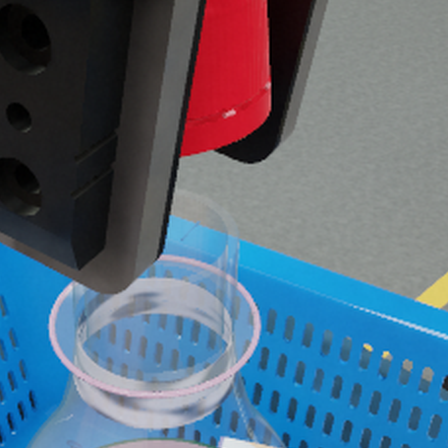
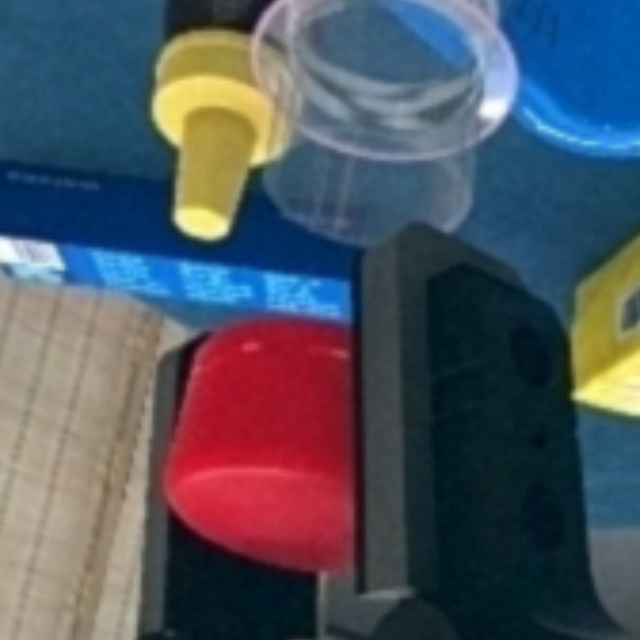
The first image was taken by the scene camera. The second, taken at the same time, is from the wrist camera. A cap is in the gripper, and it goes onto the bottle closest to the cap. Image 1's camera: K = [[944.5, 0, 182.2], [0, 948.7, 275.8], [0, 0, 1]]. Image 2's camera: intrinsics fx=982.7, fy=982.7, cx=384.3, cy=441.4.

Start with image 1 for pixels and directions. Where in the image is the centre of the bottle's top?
(154, 234)
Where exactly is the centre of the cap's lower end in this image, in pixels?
(148, 110)
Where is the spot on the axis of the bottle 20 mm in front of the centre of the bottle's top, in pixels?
(153, 112)
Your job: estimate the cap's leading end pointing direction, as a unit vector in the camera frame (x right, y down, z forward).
[0.06, 0.85, 0.52]
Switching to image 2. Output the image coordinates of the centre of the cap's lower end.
(324, 394)
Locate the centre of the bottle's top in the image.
(367, 192)
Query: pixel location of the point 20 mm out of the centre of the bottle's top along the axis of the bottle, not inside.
(344, 344)
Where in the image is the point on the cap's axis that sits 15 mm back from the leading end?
(299, 510)
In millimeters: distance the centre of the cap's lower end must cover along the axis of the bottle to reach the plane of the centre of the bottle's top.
24 mm
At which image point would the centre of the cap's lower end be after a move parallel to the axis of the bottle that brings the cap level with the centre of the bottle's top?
(351, 218)
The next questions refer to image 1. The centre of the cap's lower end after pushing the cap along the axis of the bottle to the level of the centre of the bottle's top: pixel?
(149, 261)
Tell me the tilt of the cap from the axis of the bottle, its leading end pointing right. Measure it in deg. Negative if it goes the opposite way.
4
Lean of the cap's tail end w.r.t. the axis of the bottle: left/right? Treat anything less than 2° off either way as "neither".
Left
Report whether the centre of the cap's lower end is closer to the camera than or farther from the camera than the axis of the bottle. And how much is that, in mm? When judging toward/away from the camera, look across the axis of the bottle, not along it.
Closer, 6 mm
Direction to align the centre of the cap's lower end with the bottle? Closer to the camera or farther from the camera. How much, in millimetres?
Farther, 6 mm
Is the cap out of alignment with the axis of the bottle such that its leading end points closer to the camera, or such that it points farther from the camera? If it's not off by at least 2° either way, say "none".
Closer
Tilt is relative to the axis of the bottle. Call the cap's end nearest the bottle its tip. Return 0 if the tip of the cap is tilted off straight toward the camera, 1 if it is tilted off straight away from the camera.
0
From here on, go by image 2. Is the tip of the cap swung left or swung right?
It's swung right.
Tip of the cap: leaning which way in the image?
Right
